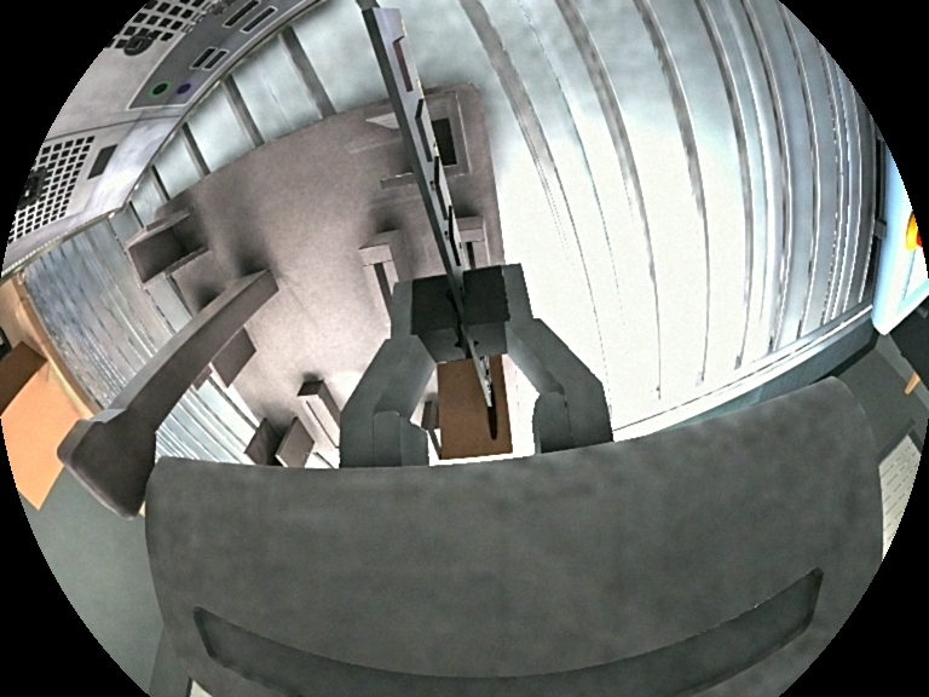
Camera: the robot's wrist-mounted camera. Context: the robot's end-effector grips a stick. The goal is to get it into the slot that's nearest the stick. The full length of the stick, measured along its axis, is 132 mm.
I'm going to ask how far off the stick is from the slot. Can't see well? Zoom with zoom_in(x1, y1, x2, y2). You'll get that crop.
zoom_in(270, 110, 690, 530)
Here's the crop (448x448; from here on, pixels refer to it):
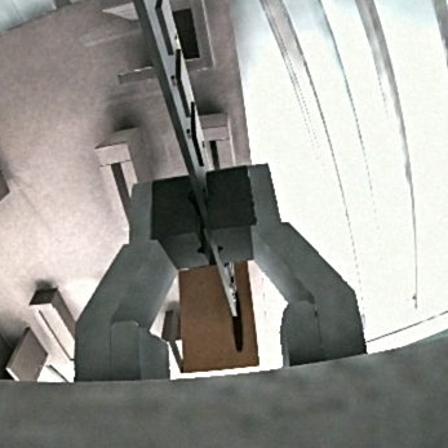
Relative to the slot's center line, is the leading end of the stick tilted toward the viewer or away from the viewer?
Toward
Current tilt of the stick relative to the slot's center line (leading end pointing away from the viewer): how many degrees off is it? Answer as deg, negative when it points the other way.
-5
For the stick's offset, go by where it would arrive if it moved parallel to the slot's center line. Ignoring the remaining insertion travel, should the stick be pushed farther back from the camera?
No.
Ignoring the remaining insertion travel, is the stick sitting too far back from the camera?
Yes.
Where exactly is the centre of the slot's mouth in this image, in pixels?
(235, 314)
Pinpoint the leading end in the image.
(231, 281)
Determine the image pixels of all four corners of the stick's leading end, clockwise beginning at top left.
(226, 250), (230, 250), (237, 315), (233, 316)
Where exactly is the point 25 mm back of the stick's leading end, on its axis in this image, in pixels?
(223, 251)
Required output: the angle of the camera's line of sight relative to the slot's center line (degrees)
16
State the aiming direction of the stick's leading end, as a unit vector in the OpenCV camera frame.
[0.18, 0.49, 0.85]
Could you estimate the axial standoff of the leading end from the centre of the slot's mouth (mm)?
7.1
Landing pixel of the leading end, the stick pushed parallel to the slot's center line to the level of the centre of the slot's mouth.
(233, 287)
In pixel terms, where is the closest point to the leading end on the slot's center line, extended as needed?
(234, 310)
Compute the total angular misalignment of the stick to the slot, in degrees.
5
